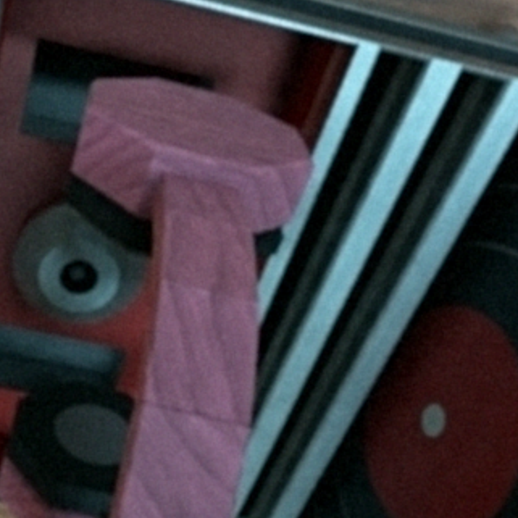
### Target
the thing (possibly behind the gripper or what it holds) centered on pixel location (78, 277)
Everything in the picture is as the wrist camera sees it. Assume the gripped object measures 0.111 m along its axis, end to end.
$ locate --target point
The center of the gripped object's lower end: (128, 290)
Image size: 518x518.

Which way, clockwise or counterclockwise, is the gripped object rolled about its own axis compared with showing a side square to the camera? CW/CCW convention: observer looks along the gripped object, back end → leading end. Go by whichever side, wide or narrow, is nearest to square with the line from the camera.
clockwise
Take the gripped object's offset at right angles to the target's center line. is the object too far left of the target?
no
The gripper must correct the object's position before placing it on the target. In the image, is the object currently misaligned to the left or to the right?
To the right
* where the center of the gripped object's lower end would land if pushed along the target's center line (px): (127, 276)
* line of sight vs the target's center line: 28.0°
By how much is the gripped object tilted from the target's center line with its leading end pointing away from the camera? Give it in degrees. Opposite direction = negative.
-1.7
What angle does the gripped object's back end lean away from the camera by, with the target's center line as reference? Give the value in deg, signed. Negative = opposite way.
1.7
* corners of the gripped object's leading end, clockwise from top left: (147, 75), (239, 98), (116, 443), (49, 428)
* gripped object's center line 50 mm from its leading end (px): (124, 414)
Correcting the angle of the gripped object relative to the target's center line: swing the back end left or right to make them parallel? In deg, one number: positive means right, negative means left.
3.2
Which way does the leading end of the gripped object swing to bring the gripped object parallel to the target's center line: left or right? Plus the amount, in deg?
left, 3.2°
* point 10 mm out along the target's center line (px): (77, 295)
